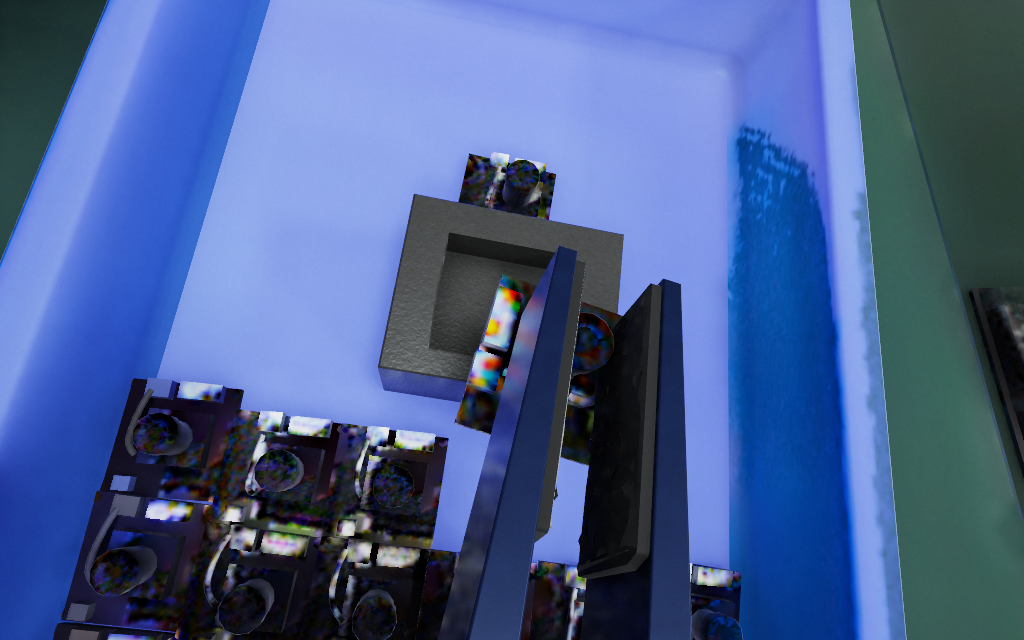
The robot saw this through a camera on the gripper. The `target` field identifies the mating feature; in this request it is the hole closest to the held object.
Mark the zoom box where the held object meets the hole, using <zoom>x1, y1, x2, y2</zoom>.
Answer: <zoom>240, 90, 790, 640</zoom>
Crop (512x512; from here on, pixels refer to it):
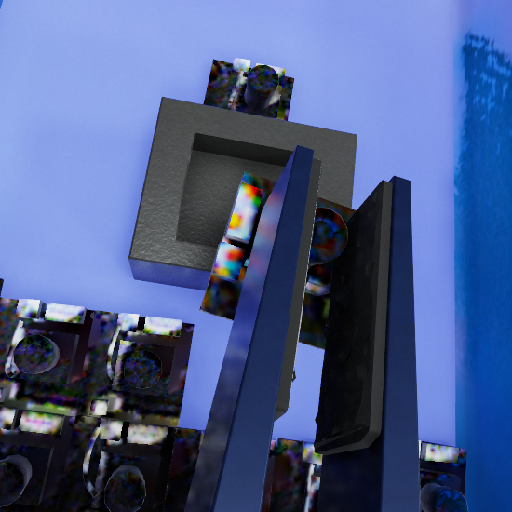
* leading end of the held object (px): [289, 262]
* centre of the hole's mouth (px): [241, 194]
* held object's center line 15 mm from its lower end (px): [306, 253]
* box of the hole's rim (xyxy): [172, 132, 303, 260]
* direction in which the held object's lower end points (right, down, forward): [-0.19, 0.23, 0.95]
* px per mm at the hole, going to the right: 2.8
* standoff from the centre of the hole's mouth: 41.3 mm
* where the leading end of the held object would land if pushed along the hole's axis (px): [262, 288]
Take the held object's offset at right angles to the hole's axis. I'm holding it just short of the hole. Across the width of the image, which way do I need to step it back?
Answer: To the left.
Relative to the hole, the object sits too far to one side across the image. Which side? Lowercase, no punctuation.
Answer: right
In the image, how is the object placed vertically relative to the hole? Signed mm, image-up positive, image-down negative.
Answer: -32.7 mm
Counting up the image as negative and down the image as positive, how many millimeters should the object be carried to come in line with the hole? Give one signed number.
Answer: -32.7 mm
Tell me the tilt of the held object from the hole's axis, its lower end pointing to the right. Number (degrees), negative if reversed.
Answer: -2
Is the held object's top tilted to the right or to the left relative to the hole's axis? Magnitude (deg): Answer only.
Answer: 2 degrees right
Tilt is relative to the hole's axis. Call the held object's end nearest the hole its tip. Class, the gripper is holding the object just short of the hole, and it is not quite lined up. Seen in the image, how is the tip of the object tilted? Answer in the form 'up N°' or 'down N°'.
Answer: up 4°
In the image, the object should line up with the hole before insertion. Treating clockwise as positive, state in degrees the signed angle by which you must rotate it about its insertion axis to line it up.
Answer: -8°
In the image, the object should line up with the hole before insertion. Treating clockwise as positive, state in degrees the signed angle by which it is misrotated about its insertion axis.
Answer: +8°
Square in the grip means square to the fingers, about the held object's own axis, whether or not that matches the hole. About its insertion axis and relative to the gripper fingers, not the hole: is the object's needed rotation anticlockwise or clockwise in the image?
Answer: anticlockwise
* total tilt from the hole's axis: 4 degrees
